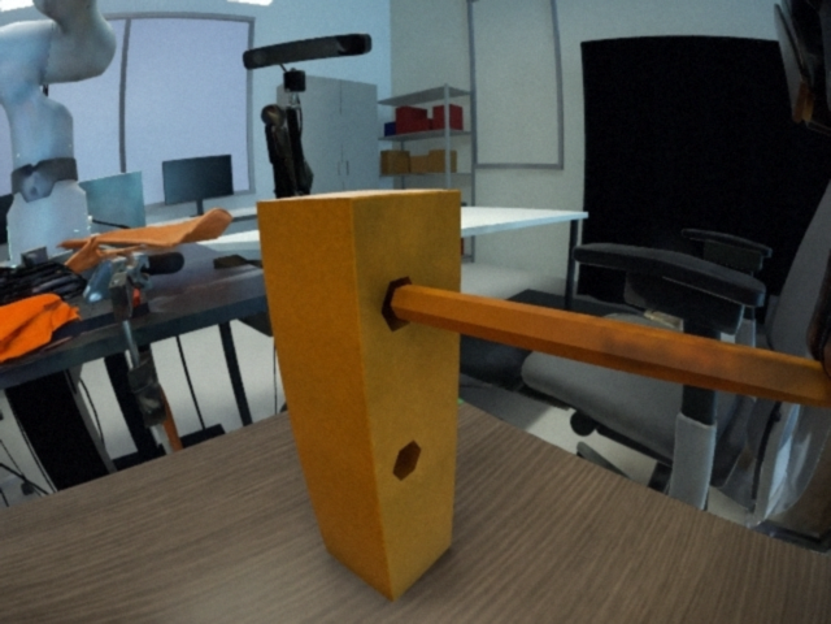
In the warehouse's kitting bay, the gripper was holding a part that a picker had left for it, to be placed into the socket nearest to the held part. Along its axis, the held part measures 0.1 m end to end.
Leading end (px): (400, 300)
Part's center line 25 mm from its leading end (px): (507, 320)
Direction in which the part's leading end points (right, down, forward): [-0.75, -0.15, 0.64]
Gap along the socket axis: 3.5 mm
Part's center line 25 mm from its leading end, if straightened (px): (508, 326)
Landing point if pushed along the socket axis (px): (388, 297)

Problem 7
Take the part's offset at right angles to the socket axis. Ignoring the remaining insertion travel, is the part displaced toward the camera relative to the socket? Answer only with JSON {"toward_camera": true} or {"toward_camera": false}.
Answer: {"toward_camera": true}

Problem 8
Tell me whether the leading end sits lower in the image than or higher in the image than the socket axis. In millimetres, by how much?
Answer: 0.7 mm higher

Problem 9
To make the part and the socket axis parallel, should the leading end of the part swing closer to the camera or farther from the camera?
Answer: Closer
